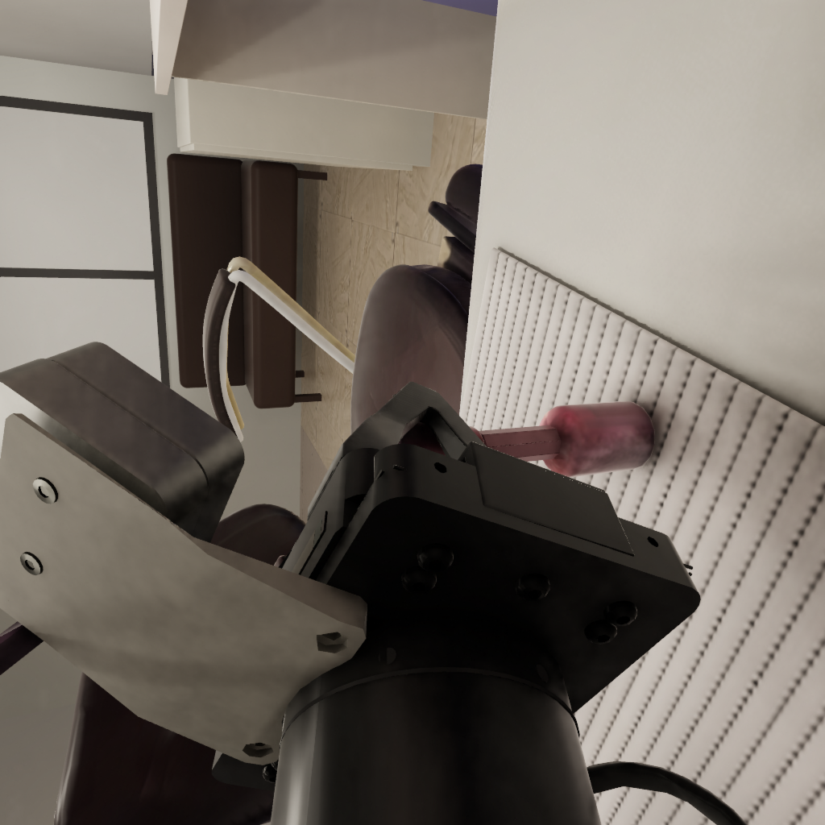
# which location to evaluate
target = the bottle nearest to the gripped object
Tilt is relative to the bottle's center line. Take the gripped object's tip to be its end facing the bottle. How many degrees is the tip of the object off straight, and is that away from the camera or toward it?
12.4°, away from the camera
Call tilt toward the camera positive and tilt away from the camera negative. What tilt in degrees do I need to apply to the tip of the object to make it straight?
+12.4°
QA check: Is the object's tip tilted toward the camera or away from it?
The tip is tilted 12.4° away from the camera.
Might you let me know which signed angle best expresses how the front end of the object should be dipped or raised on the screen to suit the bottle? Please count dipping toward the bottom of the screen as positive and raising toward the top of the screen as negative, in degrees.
-9.0°
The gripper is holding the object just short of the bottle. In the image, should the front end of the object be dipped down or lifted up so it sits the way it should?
up
